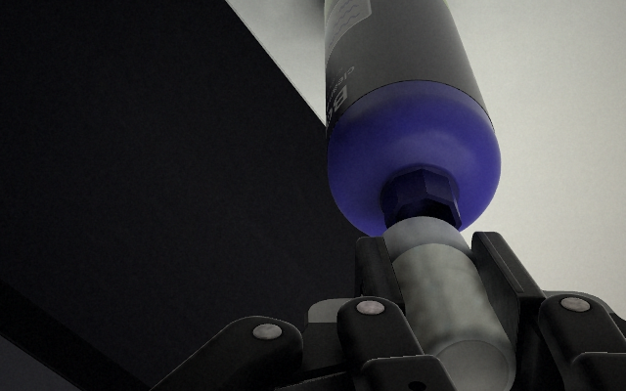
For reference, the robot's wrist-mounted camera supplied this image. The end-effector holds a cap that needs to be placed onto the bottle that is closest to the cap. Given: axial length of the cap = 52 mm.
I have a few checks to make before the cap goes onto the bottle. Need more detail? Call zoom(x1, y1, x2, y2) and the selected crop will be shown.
zoom(300, 101, 590, 391)
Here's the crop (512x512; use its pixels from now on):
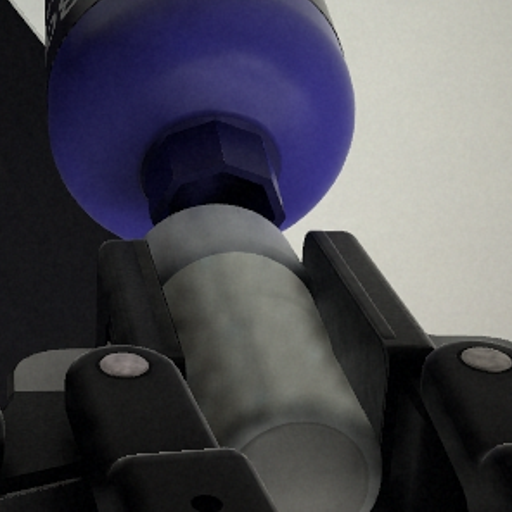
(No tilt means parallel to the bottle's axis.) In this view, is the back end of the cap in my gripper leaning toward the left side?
No
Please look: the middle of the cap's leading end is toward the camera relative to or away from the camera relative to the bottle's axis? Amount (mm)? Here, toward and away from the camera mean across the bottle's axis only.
away, 3 mm
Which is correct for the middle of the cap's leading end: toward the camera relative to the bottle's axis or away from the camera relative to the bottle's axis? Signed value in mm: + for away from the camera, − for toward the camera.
3
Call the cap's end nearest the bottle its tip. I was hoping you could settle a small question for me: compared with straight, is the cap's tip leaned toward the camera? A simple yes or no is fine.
No
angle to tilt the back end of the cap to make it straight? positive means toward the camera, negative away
-18°
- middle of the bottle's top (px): (217, 216)
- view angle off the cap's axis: 26 degrees
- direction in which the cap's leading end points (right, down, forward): [-0.03, -0.32, 0.95]
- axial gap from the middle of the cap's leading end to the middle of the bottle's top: 11 mm
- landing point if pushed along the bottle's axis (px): (202, 237)
